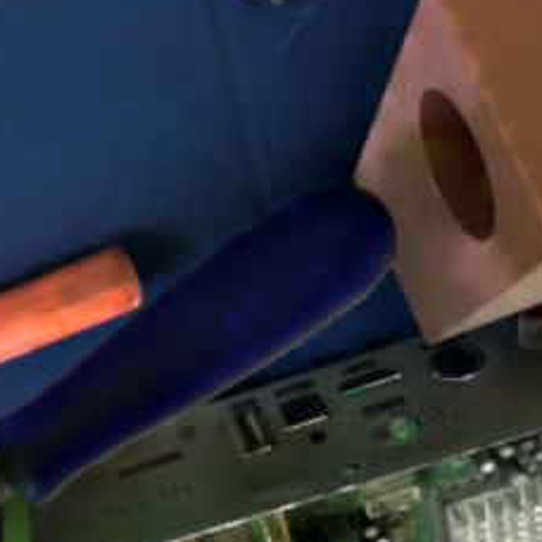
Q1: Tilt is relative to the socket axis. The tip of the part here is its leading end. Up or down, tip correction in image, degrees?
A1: Down 13°
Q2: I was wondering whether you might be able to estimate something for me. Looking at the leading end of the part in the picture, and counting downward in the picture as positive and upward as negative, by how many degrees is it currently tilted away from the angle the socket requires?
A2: -13°
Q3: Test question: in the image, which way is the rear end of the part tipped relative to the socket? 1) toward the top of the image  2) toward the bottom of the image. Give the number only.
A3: 2
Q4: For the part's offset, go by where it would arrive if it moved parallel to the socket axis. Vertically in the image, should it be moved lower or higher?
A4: Higher
